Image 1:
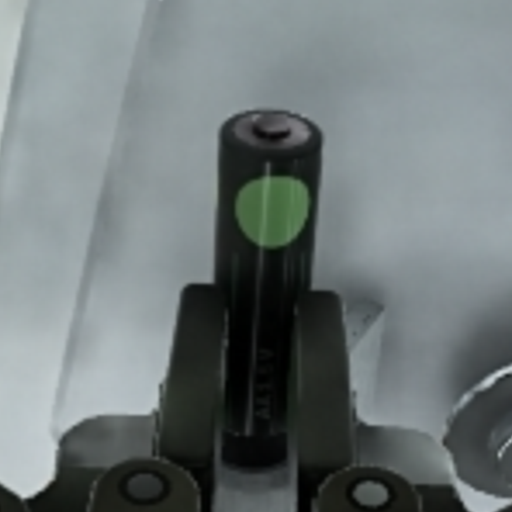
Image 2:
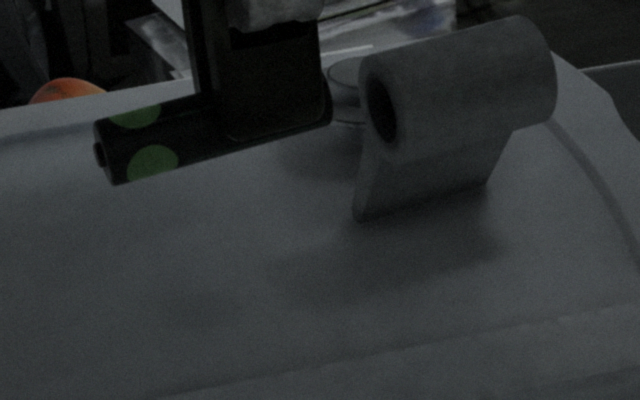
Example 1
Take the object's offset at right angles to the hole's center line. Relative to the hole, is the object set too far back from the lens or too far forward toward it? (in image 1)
Too far forward toward the lens, 8.1 mm.
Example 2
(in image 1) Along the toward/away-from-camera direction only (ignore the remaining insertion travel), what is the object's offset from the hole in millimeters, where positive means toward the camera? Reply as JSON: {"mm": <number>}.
{"mm": 8.1}
